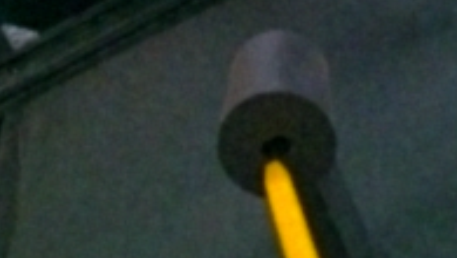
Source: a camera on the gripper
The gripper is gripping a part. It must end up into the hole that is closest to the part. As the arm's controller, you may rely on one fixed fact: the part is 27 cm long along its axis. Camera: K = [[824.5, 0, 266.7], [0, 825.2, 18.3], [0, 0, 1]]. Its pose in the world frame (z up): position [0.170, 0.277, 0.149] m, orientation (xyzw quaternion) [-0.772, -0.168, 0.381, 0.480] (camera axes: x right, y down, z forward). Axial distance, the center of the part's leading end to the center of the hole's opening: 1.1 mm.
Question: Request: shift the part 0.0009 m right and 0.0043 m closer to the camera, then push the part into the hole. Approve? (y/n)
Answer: No. Swing the part's rear end 10 degrees left, pivoting on its leading end. Then make that move, and push it straight in.

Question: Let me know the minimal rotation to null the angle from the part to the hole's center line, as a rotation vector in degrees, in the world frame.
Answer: [-4, -3, -9]

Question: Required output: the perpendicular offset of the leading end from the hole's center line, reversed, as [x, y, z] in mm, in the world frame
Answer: [2.1, 1.9, 3.4]

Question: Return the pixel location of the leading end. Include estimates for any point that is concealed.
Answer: (272, 163)

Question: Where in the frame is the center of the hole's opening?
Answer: (276, 146)

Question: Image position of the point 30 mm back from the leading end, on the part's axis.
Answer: (291, 224)

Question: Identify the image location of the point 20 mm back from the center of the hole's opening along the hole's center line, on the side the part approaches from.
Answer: (274, 183)

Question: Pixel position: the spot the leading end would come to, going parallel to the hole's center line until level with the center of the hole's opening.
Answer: (272, 161)
